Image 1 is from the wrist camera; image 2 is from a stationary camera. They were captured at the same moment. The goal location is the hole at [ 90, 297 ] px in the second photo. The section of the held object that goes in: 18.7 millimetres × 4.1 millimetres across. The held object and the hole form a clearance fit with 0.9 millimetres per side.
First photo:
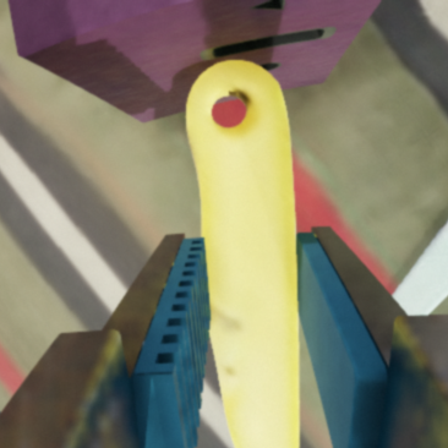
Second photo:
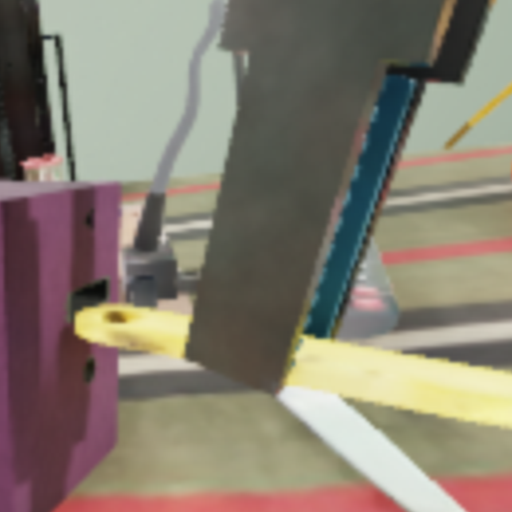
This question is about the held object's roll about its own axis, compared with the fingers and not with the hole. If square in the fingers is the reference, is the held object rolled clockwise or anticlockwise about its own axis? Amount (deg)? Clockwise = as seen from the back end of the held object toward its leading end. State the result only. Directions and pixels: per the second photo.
1° anticlockwise

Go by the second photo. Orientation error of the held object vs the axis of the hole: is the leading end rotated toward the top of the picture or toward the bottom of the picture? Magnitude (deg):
2° up

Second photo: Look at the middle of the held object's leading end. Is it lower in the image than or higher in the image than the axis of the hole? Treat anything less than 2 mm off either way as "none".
lower

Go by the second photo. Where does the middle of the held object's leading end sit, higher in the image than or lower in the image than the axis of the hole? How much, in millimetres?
5 mm lower

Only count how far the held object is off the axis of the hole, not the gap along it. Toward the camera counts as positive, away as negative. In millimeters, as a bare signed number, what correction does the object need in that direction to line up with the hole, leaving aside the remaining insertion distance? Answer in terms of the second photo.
-6

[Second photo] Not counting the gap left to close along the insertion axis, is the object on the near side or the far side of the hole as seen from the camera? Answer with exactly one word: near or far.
near

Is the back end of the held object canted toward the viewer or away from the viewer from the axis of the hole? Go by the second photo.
toward
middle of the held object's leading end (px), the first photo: [231, 61]
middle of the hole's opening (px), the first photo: [268, 42]
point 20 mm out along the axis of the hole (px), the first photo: [293, 144]
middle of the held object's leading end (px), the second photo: [81, 316]
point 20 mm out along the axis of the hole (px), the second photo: [171, 307]
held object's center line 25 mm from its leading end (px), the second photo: [183, 336]
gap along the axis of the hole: 1 mm
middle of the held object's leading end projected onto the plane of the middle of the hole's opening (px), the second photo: [76, 316]
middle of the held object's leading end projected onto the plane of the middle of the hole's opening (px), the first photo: [229, 54]
